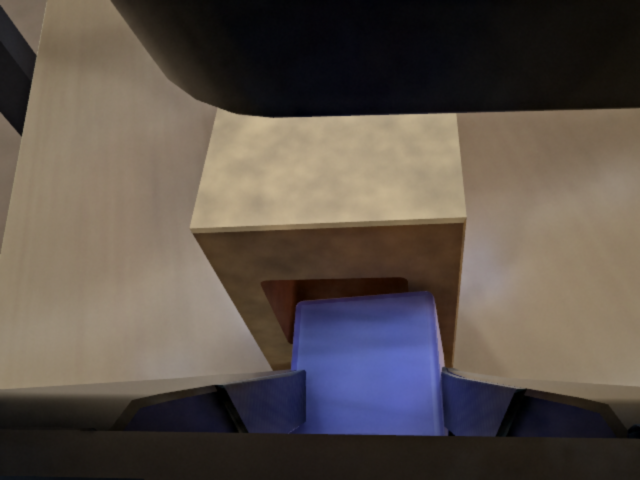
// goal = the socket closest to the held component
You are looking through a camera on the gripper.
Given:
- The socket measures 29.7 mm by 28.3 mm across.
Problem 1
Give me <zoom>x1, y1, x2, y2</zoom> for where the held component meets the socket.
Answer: <zoom>190, 90, 580, 480</zoom>
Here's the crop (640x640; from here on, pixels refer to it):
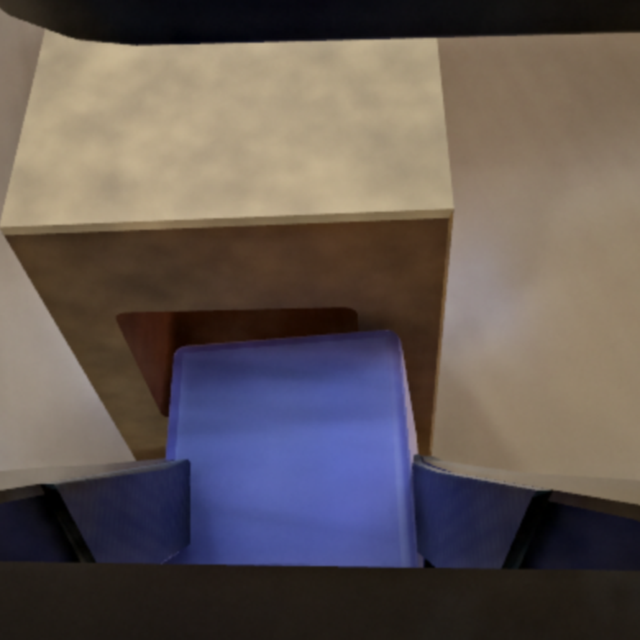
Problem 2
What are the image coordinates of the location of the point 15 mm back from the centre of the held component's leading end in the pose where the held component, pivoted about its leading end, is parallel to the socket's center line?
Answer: (300, 501)
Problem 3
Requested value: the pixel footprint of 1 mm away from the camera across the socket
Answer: 3.6
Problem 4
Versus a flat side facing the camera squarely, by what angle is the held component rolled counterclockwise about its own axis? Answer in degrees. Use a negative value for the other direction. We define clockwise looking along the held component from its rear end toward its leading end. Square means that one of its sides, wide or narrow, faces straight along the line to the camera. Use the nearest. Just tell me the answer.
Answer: 9
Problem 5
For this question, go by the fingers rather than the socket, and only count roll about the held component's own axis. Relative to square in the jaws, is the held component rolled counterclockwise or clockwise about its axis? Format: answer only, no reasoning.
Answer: counterclockwise
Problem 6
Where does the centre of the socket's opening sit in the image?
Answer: (248, 369)
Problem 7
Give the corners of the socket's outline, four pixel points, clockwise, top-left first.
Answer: (112, 312), (357, 306), (363, 416), (162, 417)
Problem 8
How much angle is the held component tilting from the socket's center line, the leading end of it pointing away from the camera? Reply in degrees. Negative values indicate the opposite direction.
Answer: 1
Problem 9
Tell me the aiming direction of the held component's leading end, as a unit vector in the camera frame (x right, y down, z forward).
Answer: [0.05, -0.81, 0.58]
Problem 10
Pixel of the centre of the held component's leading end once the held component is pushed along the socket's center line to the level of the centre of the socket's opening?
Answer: (302, 382)
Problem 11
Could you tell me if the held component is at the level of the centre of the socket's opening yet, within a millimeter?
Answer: yes
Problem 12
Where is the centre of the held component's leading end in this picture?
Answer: (301, 388)
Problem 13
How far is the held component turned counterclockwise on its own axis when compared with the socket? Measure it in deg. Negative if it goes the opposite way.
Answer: 5
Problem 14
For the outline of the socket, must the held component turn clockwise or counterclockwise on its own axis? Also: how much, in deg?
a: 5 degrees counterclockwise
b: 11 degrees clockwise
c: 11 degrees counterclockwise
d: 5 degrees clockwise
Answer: d
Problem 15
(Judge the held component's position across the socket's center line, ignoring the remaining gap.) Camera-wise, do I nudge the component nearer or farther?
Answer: nearer
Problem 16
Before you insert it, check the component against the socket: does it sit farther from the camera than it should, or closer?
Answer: Farther
